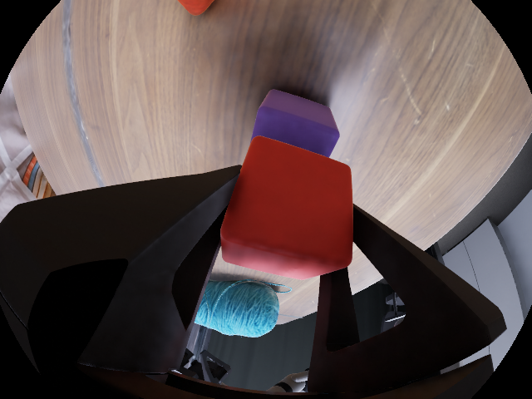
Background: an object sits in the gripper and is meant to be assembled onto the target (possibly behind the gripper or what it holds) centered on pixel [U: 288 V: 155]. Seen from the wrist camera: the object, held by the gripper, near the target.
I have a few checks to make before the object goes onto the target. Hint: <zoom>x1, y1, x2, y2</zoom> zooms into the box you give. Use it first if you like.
<zoom>150, 70, 440, 360</zoom>
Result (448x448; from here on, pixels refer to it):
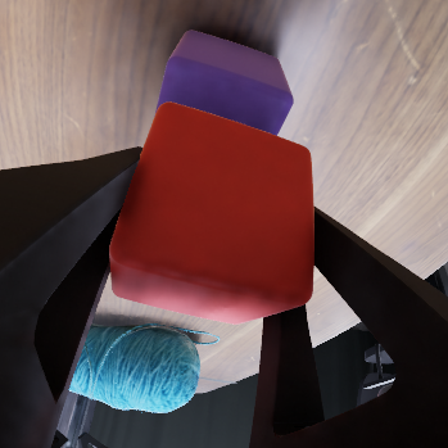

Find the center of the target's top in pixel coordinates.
(214, 131)

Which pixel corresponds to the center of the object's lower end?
(218, 165)

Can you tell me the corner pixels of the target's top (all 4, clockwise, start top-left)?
(168, 59), (296, 101), (248, 190), (145, 160)

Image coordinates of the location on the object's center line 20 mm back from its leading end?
(208, 224)

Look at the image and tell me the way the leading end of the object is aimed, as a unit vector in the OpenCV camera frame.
[0.20, -0.84, 0.50]

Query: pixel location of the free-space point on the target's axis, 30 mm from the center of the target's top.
(206, 194)

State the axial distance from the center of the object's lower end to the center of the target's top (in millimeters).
14

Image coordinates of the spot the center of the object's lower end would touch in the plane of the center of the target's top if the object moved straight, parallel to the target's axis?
(220, 139)

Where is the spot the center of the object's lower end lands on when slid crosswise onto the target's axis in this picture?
(211, 157)

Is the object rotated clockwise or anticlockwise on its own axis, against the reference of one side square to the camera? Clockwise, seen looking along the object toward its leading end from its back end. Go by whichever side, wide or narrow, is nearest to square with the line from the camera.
Clockwise

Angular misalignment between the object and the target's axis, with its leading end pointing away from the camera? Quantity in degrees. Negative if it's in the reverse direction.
-14

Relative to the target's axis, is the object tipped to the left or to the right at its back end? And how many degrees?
3° left

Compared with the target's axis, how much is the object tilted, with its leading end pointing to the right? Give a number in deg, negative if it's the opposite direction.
+3

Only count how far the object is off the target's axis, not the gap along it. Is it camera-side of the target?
No.

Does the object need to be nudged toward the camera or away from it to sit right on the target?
Toward it
